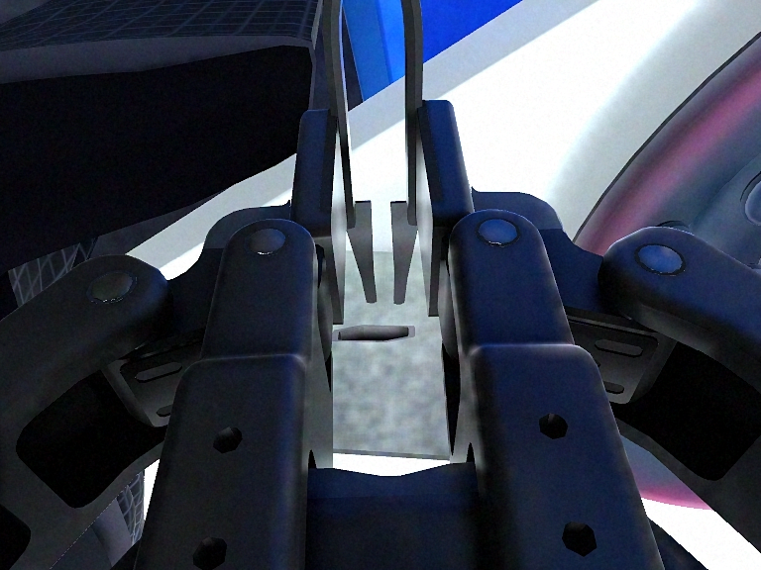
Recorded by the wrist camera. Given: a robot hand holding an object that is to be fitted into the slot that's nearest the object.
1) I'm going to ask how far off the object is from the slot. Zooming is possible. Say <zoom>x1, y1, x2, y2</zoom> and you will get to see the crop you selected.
<zoom>230, 80, 500, 350</zoom>
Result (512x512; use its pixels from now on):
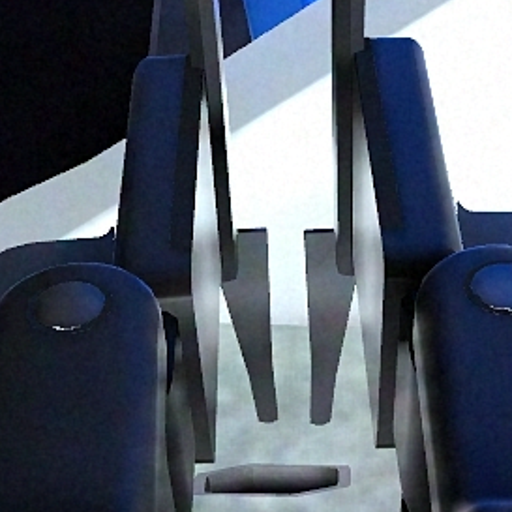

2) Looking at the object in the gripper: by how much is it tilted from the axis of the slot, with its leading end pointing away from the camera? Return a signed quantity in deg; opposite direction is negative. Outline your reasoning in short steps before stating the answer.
If it were straight, the object would be seen about 49° from end-on
It's seen about 50° from end-on
Its rear end leans 50 - 49 = 1° further from the camera, so its leading end points nearer to the camera
Final answer: -1

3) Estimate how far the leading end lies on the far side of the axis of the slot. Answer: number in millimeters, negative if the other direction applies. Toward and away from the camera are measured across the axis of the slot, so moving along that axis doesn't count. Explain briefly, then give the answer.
Leading end at (294, 422), slot at (271, 480)
Gap along the axis ≈ 6.3 mm
Pushed straight in, it lands at (295, 458)
Its miss has a component of 20.3 px further from the camera
Scale that way ≈ 5.32 px/mm
Offset = 20.3 / 5.32 = 3.8 mm
Final answer: 3.8

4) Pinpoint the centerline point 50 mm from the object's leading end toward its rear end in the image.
(276, 31)

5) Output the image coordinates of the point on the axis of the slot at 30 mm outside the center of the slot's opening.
(261, 284)

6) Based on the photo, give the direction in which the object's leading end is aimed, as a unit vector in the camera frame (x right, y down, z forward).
[0.04, 0.78, 0.62]

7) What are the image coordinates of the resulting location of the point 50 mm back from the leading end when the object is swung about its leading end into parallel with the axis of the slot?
(280, 33)

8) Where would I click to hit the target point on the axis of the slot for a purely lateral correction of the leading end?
(269, 443)
